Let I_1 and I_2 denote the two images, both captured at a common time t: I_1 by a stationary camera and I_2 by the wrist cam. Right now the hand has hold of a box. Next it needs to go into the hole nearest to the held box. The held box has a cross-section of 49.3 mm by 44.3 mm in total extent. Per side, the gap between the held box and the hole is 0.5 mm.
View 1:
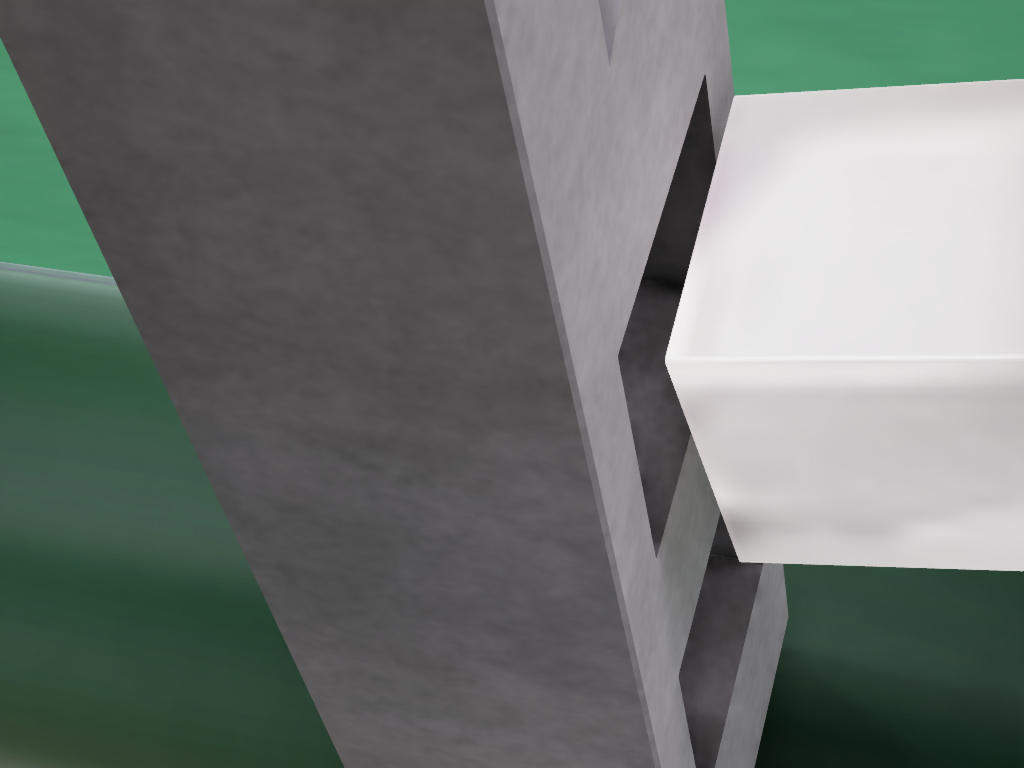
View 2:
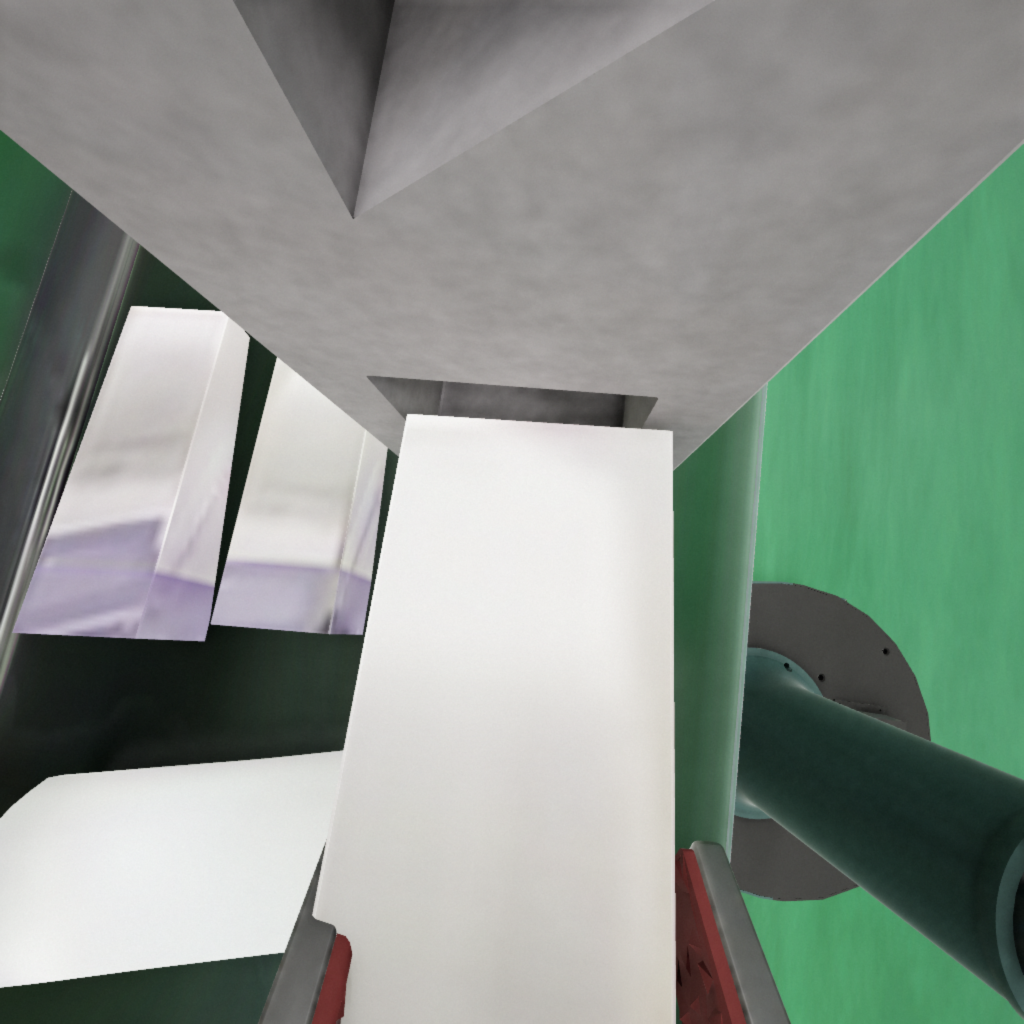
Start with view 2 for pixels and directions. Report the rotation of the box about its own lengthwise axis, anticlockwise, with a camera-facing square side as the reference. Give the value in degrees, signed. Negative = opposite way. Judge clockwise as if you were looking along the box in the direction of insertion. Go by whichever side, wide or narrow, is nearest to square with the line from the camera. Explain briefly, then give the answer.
Across its leading end, its midline runs from (431, 461) to (645, 477)
Square to the camera, that would run from (431, 460) to (644, 478)
So it's rolled about 2° anticlockwise
=> 2
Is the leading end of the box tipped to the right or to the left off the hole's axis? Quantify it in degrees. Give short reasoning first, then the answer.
Leading end at (536, 469)
50 mm back along its center line: (515, 702)
If it were straight, that would be at (510, 695)
The difference has a component of 4.3 px to the right
At about 4.86 px/mm, that's 4.3 / 4.86 = 0.9 mm
Its tail end leans asin(0.9 / 50) = 1° that way, so its leading end points to the left
=> Left, 1°
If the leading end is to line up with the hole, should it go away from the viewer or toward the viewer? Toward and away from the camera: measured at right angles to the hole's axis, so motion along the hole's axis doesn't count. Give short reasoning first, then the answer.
View 2: leading end at (536, 469), hole at (517, 430)
View 1: leading end at (737, 329), hole at (680, 318)
Let g be the gap along the axis, d the offset away from view 2's camera, and s the offset to the right in view 2
s ≈ 5.3 mm
In view 2 it looks 8.2 mm out along the axis: 0.95 g + 0.32 d - 0.01 s = 8.2
In view 1 it looks 0.7 mm across the axis (down is positive): 0.69 d - 0.72 s = 0.7
Solving: g = 6.5 mm, d = 6.5 mm
=> Toward
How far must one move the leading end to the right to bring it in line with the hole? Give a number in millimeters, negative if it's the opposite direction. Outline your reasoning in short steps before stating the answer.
Leading end at (536, 469), hole at (517, 430)
Gap along the axis ≈ 6.5 mm
Pushed straight in, it lands at (539, 442)
Its miss has a component of 23.6 px to the right
Scale that way ≈ 4.44 px/mm
Offset = 23.6 / 4.44 = 5.3 mm
=> -5.3
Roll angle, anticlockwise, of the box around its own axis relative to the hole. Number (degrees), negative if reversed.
-1
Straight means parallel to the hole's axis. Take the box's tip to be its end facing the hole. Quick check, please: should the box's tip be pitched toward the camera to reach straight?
Yes
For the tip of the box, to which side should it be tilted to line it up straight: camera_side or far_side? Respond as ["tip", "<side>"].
["tip", "camera_side"]
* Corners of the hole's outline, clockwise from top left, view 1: (705, 72), (730, 288), (656, 559), (617, 356)
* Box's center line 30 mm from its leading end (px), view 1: (951, 327)
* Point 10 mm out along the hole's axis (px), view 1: (751, 326)
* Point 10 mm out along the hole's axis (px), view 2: (511, 474)
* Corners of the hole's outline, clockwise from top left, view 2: (365, 375), (659, 397), (619, 467), (432, 450)
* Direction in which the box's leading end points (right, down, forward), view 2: [0.10, -0.95, 0.29]
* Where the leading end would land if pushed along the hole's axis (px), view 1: (692, 324)
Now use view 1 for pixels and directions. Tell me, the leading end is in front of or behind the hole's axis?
Behind
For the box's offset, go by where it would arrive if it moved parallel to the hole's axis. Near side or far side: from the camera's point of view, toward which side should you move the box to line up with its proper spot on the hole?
Near side
